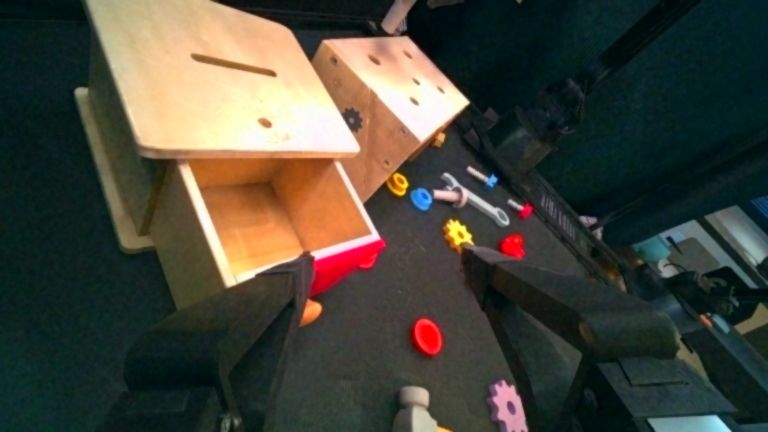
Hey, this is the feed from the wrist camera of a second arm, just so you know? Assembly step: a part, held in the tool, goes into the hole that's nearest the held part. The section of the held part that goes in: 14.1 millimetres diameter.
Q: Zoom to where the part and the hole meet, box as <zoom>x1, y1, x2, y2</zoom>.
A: <zoom>330, 0, 430, 100</zoom>
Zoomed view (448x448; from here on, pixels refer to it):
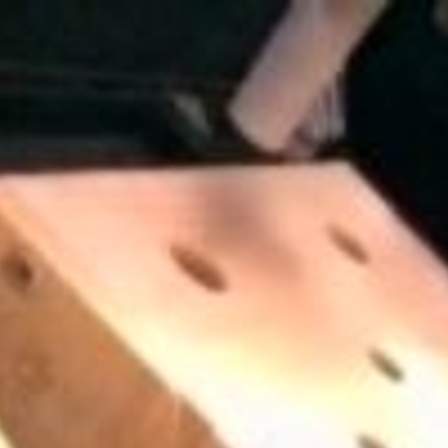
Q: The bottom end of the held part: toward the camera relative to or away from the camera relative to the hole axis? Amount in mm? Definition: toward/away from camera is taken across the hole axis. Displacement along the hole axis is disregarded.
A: Hard to tell from this view: somewhere between 1.0 mm away and 13.0 mm away. A closer look or another angle would help.
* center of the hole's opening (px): [197, 266]
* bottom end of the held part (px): [253, 130]
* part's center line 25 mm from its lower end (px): [322, 25]
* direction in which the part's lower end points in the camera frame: [-0.58, 0.53, 0.62]
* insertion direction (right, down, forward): [-0.58, 0.54, 0.61]
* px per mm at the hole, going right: 4.6
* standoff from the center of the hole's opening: 28.3 mm
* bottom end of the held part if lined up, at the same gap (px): [271, 158]
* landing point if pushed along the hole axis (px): [181, 239]
